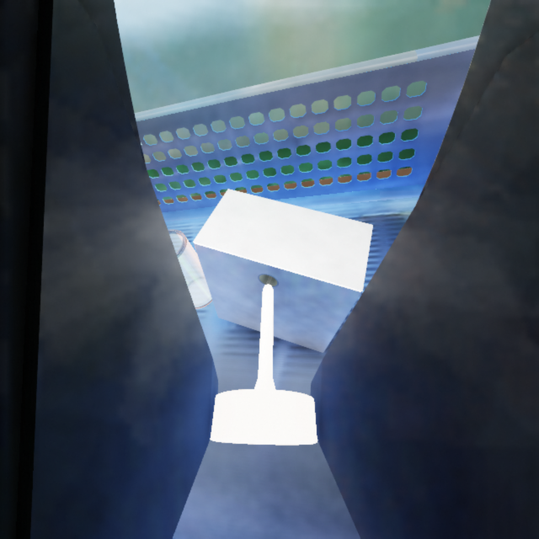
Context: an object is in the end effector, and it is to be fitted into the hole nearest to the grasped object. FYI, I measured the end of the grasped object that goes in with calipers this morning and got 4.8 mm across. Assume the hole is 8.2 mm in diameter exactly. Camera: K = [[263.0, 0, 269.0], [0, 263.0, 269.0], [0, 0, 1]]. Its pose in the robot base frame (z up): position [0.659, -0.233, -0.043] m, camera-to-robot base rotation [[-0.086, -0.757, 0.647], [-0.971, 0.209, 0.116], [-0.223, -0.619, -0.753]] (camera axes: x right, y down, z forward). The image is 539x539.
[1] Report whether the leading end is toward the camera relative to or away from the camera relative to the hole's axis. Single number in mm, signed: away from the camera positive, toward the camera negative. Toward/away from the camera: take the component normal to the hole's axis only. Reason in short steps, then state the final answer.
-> Leading end at x=268, y=286, hole at x=268, y=280
Gap along the axis ≈ 0.7 mm
Pushed straight in, it lands at x=268, y=285
Its miss has a component of 4.0 px away from the camera
Scale that way ≈ 1.16 px/mm
Offset = 4.0 / 1.16 = 3.4 mm
Answer: 3.4

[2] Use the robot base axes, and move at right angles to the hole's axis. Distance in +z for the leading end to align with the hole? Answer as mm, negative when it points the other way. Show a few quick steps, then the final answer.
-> Move right ≈ -0.9 mm, along [-0.37, -0.82, -0.43]
Move away from the camera ≈ -3.5 mm, along [0.18, 0.39, -0.90]
z: -0.9 × -0.43 + -3.5 × -0.9 = 3.5 mm
Answer: 3.5

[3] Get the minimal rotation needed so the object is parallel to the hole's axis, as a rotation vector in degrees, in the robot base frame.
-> [1, 3, -17]

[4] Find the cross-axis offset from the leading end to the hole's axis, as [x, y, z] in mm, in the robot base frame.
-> [-0.3, -0.6, 3.5]

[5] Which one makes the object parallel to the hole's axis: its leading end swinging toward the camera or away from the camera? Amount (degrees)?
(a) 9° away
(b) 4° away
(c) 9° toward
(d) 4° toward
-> d

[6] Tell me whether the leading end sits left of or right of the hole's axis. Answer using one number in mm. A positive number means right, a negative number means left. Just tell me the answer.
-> 0.9

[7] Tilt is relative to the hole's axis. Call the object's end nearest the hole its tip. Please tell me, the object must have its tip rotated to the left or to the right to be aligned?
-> To the right.

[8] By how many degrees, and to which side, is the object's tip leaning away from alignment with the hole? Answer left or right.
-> 17 degrees, left
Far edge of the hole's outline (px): x=266, y=285
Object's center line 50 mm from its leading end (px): x=264, y=416
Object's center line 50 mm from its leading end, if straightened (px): x=219, y=407
